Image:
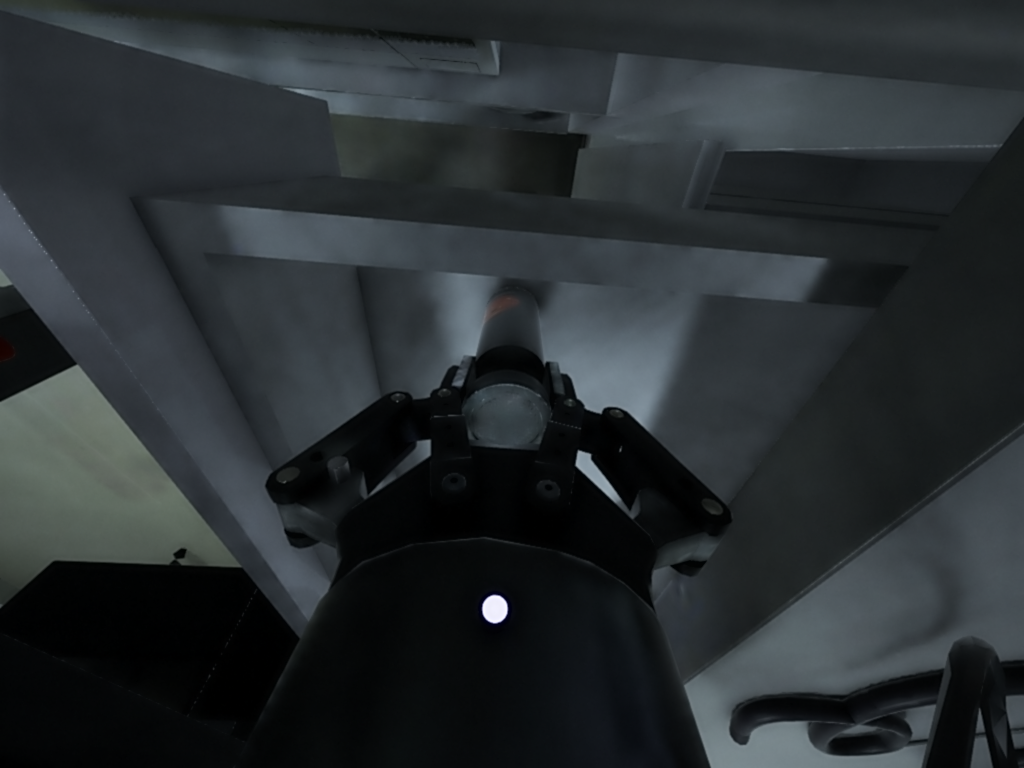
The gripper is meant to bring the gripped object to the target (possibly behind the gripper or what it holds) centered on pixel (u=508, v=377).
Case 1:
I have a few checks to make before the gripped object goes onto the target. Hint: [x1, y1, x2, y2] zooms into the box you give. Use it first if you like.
[380, 290, 570, 480]
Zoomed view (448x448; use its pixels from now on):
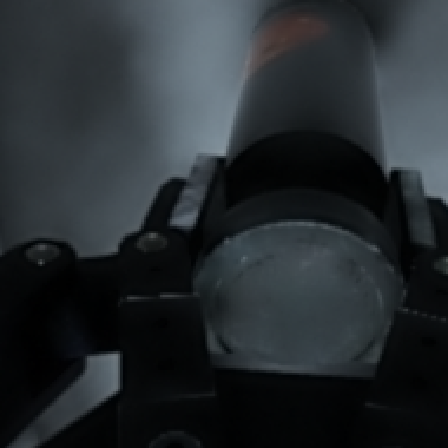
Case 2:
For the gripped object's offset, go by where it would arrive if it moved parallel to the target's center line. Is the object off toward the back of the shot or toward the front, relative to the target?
Toward the front
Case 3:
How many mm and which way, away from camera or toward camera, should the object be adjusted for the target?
2 mm away from the camera.
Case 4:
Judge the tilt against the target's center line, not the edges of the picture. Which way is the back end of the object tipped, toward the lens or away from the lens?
Toward the lens
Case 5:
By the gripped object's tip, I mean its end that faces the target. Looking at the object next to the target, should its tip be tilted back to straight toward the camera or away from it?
Its tip should be tilted back toward the camera.
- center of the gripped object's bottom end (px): (298, 276)
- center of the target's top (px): (304, 206)
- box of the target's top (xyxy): [217, 129, 391, 274]
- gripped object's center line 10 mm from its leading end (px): (297, 307)
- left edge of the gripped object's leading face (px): (196, 272)
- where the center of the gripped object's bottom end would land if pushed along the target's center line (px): (302, 198)
